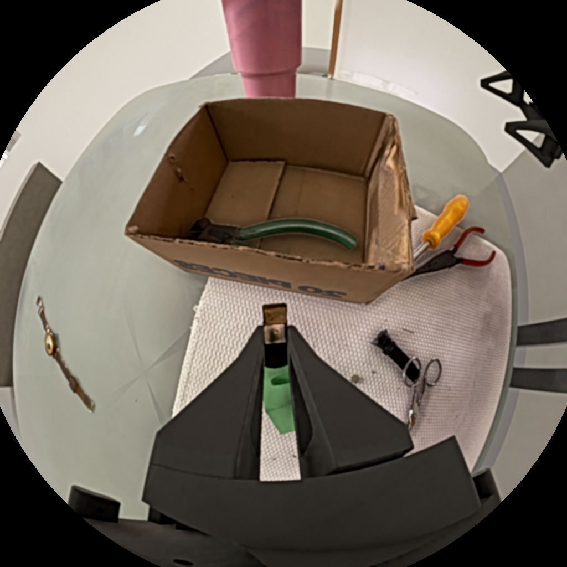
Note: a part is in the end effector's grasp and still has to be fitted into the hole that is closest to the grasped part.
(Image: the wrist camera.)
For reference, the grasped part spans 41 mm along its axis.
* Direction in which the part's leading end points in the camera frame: [0.01, 0.92, 0.39]

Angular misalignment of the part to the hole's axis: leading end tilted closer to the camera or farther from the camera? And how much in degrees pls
Farther, 4.8 degrees

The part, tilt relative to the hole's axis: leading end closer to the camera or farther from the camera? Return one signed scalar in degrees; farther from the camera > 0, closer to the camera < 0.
4.8
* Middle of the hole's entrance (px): (289, 377)
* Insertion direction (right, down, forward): [0.27, 0.89, 0.36]
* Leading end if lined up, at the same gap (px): (287, 370)

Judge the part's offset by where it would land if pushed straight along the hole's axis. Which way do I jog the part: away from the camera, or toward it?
toward

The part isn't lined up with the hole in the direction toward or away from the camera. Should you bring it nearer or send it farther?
Nearer
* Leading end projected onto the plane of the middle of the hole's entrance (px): (279, 373)
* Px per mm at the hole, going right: 1.8
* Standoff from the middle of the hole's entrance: 6 mm
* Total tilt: 15.0 degrees
